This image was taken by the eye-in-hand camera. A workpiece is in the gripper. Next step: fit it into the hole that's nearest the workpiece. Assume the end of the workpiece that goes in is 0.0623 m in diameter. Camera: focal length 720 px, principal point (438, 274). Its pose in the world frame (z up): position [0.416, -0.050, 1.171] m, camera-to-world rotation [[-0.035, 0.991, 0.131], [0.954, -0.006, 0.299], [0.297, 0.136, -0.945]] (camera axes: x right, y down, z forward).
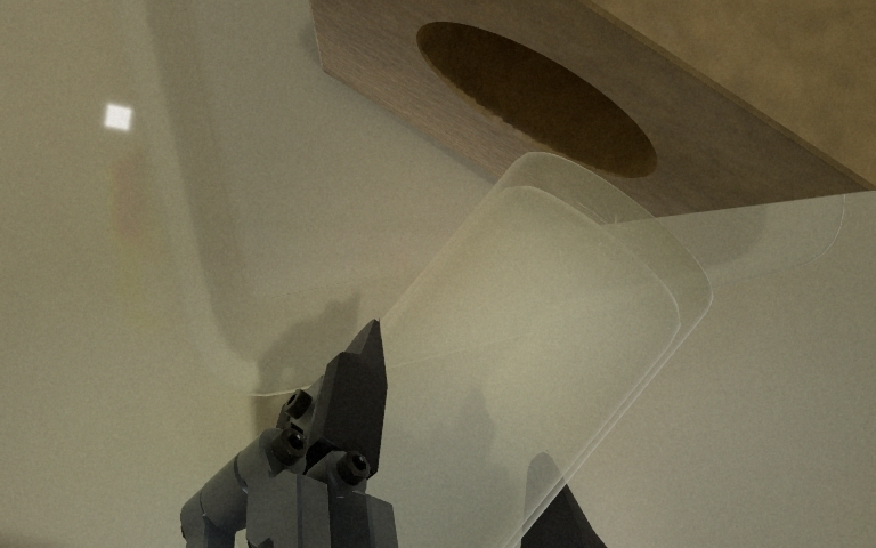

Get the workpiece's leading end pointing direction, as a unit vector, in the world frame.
[-0.78, 0.63, 0.06]

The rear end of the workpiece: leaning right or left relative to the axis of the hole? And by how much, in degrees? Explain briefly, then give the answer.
Leading end at (617, 223)
50 mm back along its center line: (495, 370)
If it were straight, that would be at (522, 389)
The difference has a component of 33.0 px left
At about 3.89 px/mm, that's 33.0 / 3.89 = 8.5 mm
Its rear end leans asin(8.5 / 50) = 10° that way, so its leading end points right
=> Left, 10°

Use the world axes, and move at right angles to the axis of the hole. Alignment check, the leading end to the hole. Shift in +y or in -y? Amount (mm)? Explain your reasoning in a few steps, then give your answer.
Move right ≈ -33.3 mm, along [0.45, 0.79, 0.41]
Move away from the camera ≈ -15.1 mm, along [0.20, 0.36, -0.91]
y: -33.3 × 0.79 + -15.1 × 0.36 = -31.7 mm
=> -y, 31.7 mm

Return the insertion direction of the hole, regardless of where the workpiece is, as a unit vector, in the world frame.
[-0.87, 0.49, 0.00]

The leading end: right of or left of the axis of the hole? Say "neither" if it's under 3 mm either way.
Right

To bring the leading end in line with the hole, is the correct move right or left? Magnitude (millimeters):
Left, 33.3 mm

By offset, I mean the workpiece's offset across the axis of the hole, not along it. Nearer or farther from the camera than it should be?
farther

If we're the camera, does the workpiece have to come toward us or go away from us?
toward us
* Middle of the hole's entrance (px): (533, 106)
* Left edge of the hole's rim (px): (416, 43)
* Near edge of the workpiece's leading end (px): (643, 202)
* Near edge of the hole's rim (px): (544, 55)
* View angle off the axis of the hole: 73°
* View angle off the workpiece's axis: 76°
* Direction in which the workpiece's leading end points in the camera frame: [0.64, -0.77, 0.03]
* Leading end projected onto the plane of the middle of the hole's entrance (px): (640, 184)
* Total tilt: 10°
